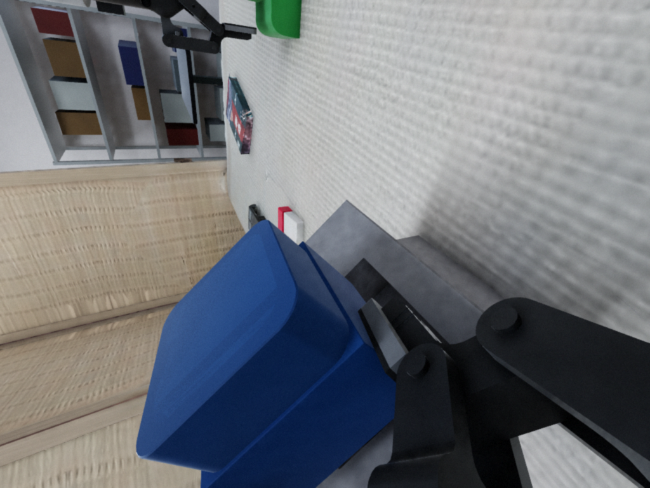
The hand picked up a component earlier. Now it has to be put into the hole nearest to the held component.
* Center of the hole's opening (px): (353, 347)
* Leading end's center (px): (327, 373)
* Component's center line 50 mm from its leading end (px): (234, 323)
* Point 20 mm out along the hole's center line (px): (329, 336)
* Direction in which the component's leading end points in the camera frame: [0.63, 0.57, 0.53]
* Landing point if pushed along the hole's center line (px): (337, 376)
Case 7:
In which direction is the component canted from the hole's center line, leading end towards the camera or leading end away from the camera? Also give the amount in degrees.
Towards, 10 degrees
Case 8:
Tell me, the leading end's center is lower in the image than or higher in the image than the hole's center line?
Lower
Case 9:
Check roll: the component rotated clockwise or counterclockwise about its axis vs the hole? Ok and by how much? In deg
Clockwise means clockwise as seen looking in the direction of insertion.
Clockwise, 1 degree
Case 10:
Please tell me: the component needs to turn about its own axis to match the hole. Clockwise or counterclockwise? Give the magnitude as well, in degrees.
Counterclockwise, 1 degree
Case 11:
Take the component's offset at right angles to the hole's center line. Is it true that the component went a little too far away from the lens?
Yes
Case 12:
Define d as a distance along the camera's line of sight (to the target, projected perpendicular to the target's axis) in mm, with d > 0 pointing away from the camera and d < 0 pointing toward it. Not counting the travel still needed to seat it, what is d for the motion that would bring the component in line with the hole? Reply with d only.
-4
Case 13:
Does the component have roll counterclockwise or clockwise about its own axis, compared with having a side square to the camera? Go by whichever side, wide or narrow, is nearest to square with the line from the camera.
Clockwise
